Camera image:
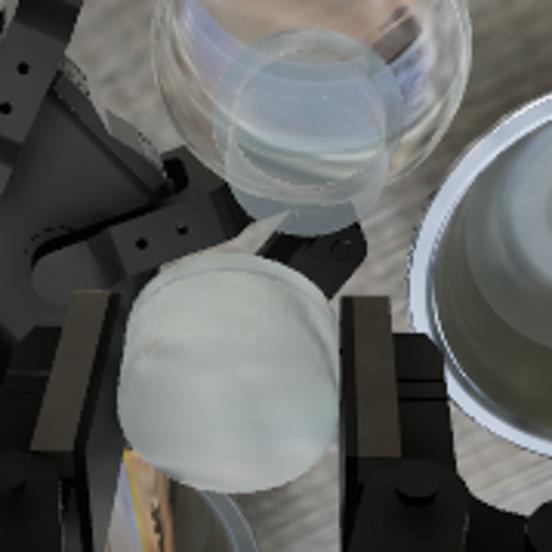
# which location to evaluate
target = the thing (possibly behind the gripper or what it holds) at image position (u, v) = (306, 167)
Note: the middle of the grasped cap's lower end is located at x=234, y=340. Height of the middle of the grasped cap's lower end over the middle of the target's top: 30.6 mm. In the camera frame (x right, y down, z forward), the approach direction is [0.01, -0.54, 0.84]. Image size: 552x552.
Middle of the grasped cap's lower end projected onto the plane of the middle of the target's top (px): x=244, y=230
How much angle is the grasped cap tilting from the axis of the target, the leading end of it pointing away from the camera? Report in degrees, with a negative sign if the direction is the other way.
-5
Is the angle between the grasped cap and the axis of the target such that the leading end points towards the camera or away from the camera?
Towards
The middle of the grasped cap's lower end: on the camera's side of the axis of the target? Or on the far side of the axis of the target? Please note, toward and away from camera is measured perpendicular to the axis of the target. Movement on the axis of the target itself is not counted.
Far side
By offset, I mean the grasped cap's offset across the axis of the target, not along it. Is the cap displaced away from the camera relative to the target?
Yes
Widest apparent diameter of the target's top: 163 px
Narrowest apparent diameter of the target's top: 142 px
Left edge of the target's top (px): x=224, y=161
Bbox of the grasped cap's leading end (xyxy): [127, 252, 341, 421]
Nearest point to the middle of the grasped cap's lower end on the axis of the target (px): x=303, y=272
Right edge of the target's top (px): x=388, y=172
